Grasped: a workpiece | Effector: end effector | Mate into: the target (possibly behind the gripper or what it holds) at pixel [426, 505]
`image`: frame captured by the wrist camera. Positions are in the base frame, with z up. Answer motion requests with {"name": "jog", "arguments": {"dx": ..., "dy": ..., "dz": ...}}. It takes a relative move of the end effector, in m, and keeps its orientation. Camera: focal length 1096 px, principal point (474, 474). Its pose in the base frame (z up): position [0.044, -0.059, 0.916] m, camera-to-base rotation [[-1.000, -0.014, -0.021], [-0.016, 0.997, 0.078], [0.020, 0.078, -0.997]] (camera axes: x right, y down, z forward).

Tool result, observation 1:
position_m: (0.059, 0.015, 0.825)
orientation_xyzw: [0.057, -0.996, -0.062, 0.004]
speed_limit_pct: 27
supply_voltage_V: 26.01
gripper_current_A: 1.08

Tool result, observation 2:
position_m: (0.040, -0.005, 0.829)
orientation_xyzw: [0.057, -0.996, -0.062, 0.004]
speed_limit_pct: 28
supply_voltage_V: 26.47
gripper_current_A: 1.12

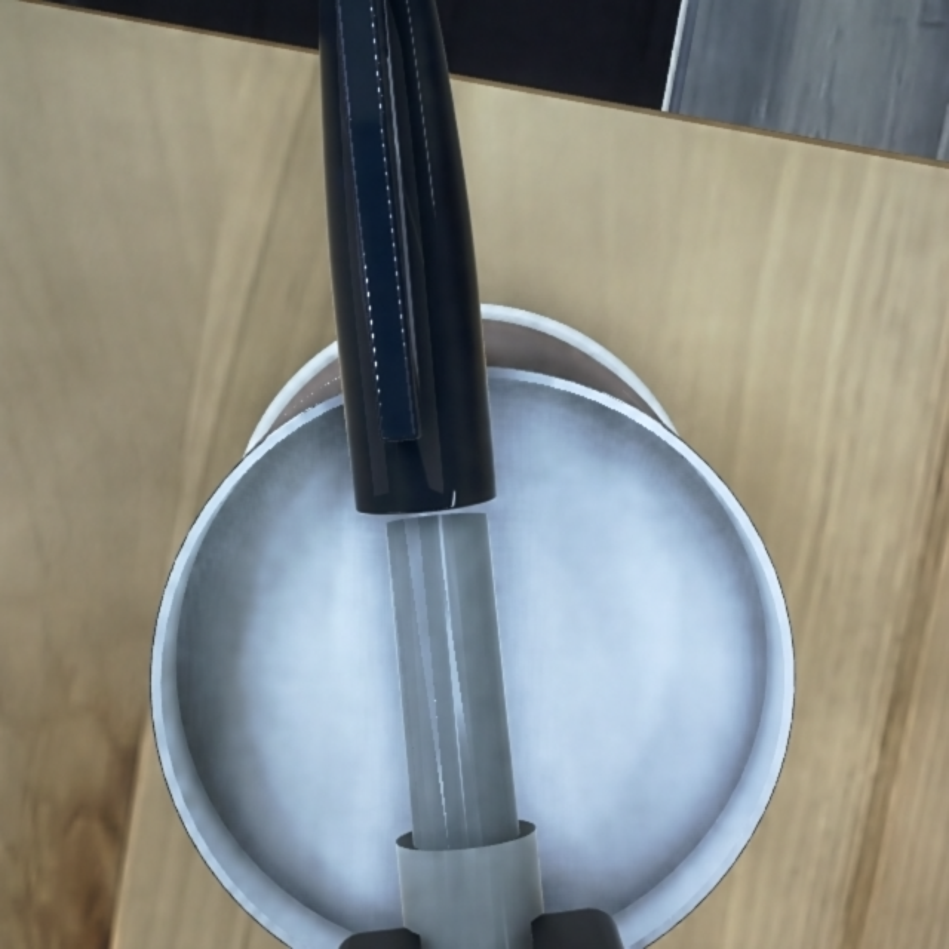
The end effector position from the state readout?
(0.040, -0.005, 0.829)
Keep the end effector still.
{"name": "jog", "arguments": {"dx": 0.000, "dy": 0.000, "dz": 0.000}}
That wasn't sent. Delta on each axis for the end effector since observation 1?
(-0.019, -0.020, 0.004)
